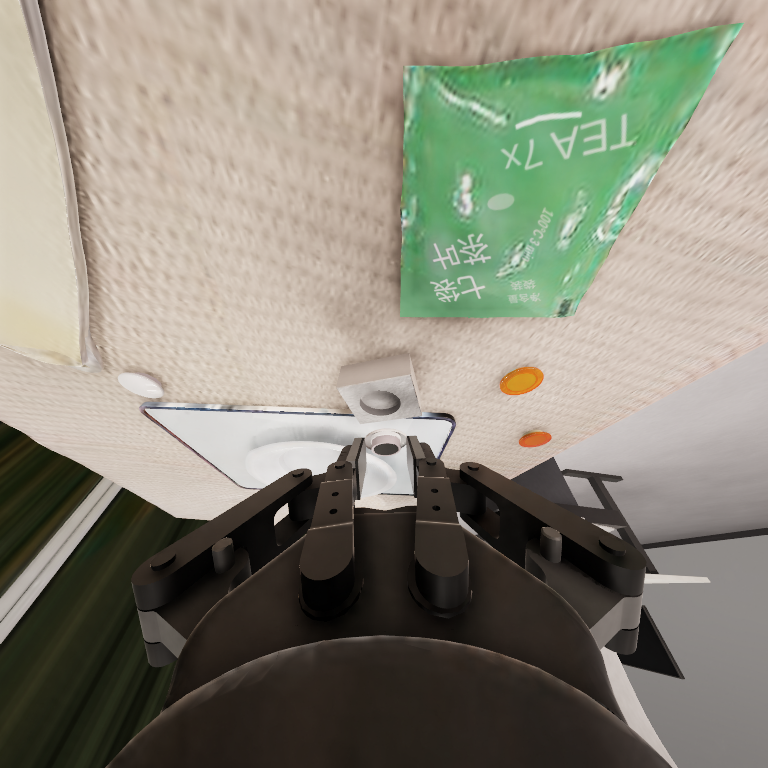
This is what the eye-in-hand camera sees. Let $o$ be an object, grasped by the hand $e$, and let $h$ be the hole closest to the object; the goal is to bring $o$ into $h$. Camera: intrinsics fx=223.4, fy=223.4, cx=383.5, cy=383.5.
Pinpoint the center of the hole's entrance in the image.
(380, 404)
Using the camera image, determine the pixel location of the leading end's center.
(385, 435)
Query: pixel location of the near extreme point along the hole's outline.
(380, 390)
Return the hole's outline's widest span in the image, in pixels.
41
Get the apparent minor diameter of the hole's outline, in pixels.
25
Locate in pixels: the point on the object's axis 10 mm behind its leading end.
(386, 448)
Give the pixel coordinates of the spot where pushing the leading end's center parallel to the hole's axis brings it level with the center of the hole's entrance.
(386, 408)
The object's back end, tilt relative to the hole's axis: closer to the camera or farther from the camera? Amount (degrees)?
0°
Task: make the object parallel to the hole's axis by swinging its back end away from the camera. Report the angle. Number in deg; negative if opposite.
0
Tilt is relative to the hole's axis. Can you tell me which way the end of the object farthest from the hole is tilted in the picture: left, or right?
Right
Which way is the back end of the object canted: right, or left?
It's canted right.
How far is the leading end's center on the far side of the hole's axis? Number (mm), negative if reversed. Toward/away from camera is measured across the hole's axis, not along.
+5.3
